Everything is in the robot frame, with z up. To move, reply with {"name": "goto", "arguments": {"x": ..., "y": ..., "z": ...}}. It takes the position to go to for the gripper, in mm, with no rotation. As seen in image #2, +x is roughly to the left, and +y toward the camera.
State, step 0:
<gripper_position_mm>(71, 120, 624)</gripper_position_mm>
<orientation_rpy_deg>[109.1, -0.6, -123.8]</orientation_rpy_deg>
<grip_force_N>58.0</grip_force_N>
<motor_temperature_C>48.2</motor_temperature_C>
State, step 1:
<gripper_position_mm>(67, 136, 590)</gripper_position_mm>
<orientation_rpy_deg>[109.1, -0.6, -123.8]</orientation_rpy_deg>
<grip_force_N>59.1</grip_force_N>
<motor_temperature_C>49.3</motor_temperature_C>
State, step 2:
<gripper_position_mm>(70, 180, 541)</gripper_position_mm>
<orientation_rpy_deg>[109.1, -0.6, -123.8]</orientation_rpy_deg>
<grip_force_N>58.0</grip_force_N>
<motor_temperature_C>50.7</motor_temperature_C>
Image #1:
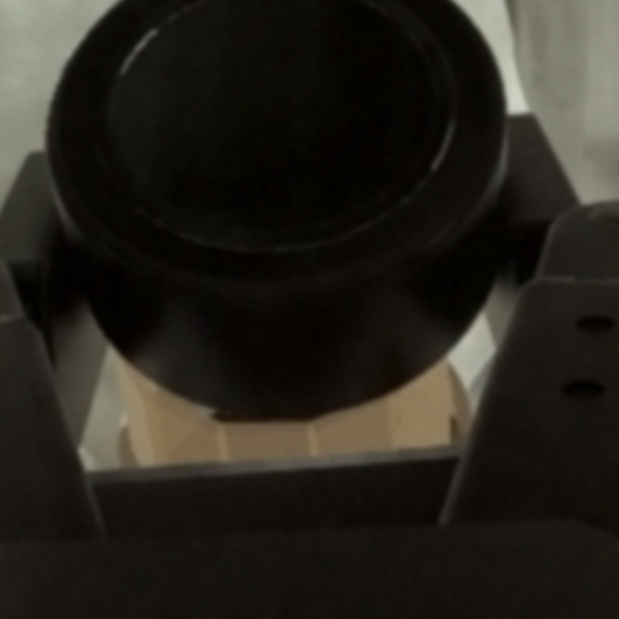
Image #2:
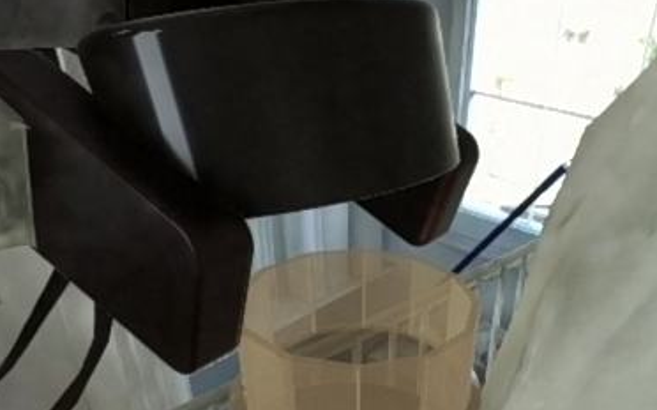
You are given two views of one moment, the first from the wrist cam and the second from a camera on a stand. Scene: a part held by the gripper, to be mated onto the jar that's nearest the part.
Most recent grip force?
58.0 N

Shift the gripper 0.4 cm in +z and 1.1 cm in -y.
{"name": "goto", "arguments": {"x": 70, "y": 169, "z": 545}}

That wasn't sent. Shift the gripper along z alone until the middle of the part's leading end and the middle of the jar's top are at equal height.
{"name": "goto", "arguments": {"x": 70, "y": 180, "z": 524}}
